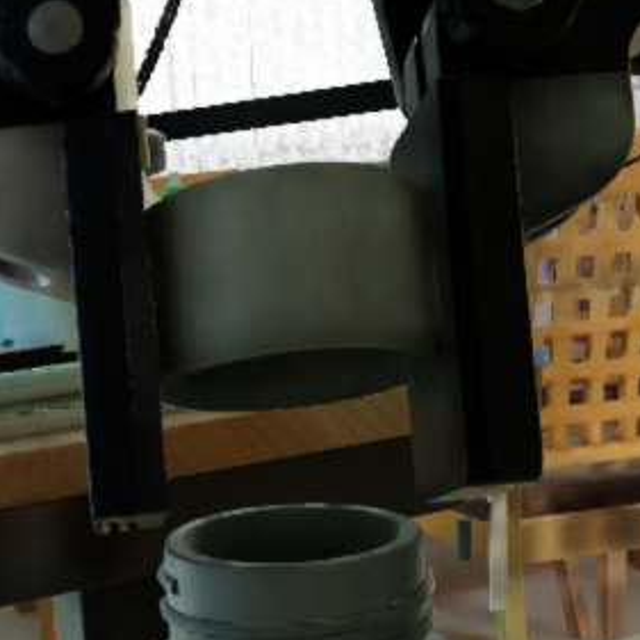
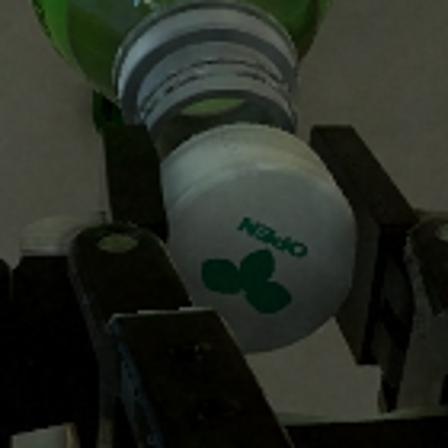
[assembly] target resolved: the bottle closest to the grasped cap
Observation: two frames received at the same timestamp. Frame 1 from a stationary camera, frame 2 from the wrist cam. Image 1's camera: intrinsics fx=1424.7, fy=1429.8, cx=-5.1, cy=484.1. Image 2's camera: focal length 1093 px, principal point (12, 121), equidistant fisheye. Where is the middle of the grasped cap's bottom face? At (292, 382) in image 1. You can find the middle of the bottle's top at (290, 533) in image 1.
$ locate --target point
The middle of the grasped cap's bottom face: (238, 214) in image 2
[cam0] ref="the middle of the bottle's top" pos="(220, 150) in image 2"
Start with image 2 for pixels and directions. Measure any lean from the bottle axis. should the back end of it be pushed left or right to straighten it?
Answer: left

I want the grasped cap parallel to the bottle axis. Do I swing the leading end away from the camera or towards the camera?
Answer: towards

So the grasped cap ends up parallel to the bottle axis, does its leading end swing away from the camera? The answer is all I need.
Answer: no

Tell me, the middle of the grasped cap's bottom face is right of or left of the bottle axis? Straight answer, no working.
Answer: right

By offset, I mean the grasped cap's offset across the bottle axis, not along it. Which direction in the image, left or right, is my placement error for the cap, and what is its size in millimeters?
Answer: Right, 1 mm
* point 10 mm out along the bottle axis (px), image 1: (285, 434)
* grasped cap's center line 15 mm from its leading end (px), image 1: (276, 234)
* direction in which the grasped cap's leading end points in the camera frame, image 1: [0.07, 0.99, -0.16]
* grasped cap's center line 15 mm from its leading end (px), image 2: (255, 257)
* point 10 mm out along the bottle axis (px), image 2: (227, 193)
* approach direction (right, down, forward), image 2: [0.03, -0.63, 0.77]
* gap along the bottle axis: 15 mm
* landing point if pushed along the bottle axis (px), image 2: (226, 149)
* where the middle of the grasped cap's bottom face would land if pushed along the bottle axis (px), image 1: (300, 531)
